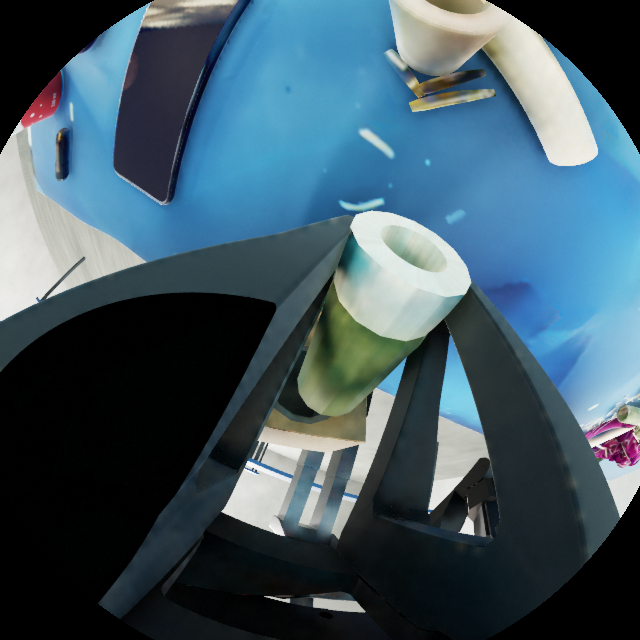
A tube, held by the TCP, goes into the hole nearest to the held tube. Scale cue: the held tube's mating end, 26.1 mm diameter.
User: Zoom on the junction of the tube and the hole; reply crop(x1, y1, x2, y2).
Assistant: crop(180, 160, 500, 480)
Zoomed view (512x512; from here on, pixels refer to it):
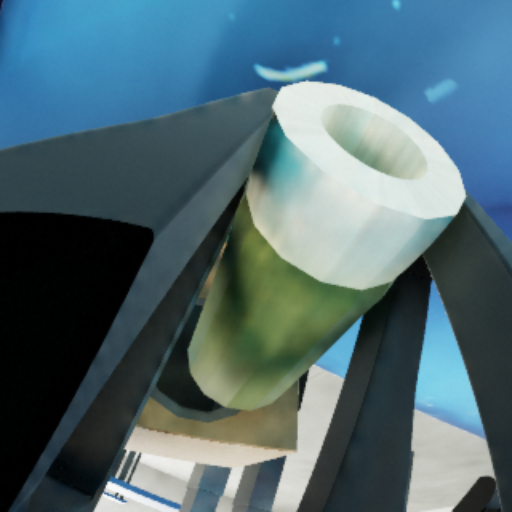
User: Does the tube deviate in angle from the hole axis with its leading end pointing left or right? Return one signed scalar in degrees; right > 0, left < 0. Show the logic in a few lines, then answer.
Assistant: Leading end at (240, 359)
50 mm back along its center line: (330, 215)
If it were straight, that would be at (371, 238)
The difference has a component of 36.6 px left
At about 5.7 px/mm, that's 36.6 / 5.7 = 6.4 mm
Its back end leans asin(6.4 / 50) = 7° that way, so its leading end points right
Final answer: 7
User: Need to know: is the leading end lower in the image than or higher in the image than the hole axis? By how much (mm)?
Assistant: 0.5 mm lower
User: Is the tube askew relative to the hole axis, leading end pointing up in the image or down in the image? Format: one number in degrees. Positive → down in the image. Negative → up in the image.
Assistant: 3
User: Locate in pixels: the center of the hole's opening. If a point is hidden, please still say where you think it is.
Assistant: (201, 355)
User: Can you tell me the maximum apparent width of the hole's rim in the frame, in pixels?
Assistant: 114
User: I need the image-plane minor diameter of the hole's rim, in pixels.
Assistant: 100
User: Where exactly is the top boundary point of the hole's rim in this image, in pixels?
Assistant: (202, 305)
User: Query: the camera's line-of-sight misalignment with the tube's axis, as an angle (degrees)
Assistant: 29
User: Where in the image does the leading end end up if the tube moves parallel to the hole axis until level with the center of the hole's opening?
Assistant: (237, 362)
